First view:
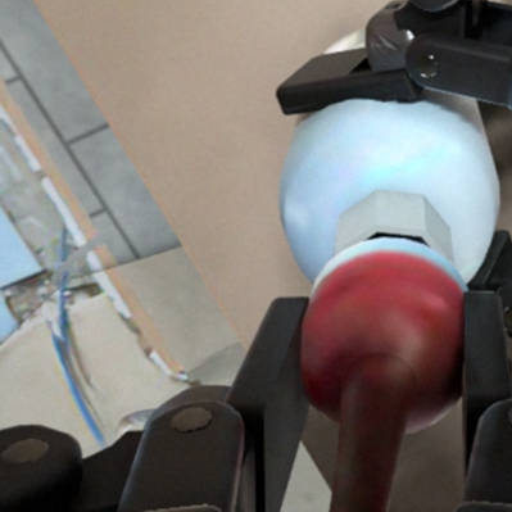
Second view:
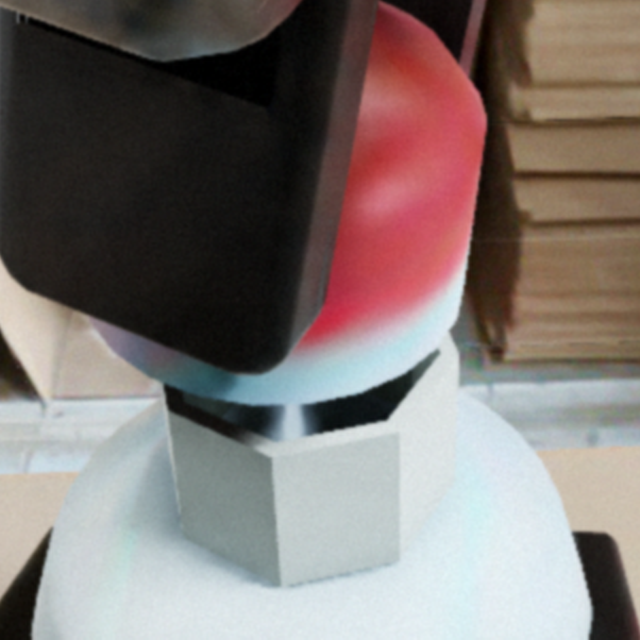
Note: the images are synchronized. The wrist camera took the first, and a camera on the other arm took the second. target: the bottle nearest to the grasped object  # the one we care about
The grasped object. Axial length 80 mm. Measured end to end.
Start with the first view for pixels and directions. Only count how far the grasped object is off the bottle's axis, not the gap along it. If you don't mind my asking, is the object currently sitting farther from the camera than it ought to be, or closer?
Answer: farther

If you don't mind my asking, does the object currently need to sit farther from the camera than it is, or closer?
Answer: closer

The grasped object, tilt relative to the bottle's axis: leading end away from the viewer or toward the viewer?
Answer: Away

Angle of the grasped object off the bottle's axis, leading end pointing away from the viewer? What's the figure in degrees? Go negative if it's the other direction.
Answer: 4

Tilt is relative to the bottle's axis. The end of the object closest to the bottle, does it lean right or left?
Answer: It leans right.

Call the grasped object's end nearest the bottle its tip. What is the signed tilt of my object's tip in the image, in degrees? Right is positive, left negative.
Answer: 5°
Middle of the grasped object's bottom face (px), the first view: (390, 310)
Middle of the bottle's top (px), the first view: (390, 282)
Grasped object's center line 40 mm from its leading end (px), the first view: (369, 455)
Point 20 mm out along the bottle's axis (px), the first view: (390, 346)
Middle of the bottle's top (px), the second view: (303, 339)
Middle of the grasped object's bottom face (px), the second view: (276, 273)
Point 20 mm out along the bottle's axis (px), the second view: (292, 140)
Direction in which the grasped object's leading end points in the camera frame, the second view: [-0.11, 0.85, 0.51]
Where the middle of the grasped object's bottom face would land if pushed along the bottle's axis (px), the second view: (280, 333)
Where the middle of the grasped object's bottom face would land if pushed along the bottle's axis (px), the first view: (390, 291)

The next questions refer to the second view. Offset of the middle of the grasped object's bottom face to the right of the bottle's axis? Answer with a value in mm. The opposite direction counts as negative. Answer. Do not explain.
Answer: -1.8

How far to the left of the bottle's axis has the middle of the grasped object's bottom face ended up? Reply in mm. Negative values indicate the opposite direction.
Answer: 1.8
